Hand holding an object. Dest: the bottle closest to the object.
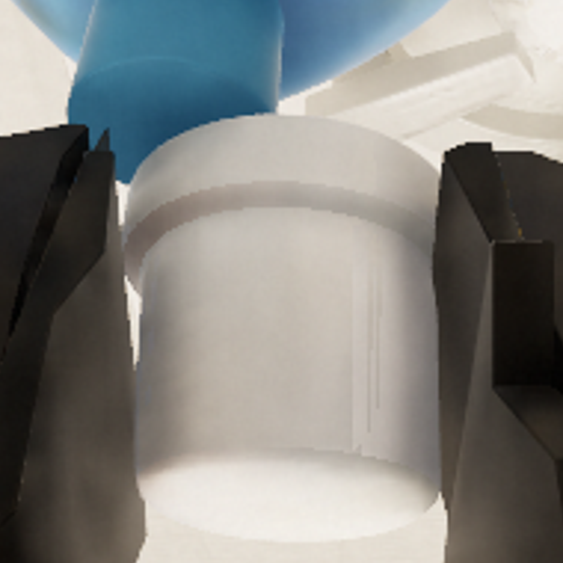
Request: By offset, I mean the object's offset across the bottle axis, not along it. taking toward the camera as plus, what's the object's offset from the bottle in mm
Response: -7 mm

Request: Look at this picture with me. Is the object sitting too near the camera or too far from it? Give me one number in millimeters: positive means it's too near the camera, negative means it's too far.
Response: -7 mm

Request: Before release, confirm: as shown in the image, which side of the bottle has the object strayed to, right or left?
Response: Right

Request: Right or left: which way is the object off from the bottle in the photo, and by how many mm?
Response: Right, 10 mm

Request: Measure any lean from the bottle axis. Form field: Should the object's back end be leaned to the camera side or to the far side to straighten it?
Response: The back end should be leaned 2° to the camera side.
